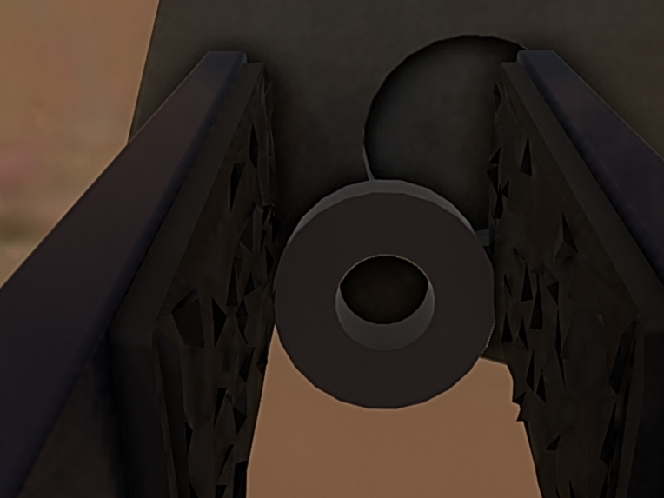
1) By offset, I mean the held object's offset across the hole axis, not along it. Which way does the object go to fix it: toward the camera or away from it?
Toward the camera, 12 mm.
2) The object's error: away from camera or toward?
Away from the camera.
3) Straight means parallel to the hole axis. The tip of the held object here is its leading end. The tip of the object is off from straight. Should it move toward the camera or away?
toward
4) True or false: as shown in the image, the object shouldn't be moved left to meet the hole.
True
